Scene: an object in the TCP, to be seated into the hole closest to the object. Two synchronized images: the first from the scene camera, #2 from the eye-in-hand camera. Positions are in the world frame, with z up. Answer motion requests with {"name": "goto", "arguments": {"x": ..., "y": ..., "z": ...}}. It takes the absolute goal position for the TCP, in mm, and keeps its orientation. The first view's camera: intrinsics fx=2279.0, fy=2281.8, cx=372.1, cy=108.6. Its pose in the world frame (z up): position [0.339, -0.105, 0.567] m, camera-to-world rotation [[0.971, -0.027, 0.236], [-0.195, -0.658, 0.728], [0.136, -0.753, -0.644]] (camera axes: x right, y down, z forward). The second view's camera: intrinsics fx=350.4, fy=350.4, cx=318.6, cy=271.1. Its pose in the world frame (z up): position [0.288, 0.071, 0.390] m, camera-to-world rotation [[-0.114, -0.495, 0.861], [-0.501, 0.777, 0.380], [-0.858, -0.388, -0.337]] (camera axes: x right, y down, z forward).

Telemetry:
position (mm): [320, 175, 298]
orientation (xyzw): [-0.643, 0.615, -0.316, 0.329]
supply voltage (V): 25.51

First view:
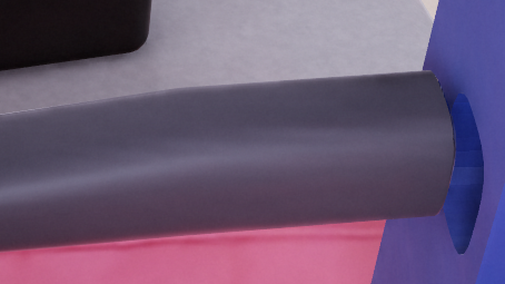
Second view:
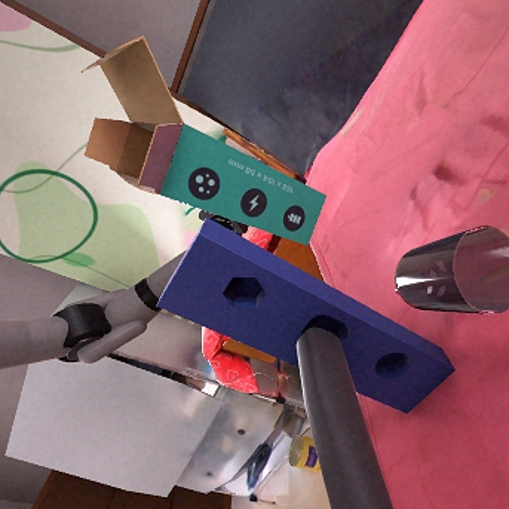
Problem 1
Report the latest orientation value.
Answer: [-0.643, 0.615, -0.316, 0.329]
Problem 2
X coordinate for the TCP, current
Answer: 320 mm
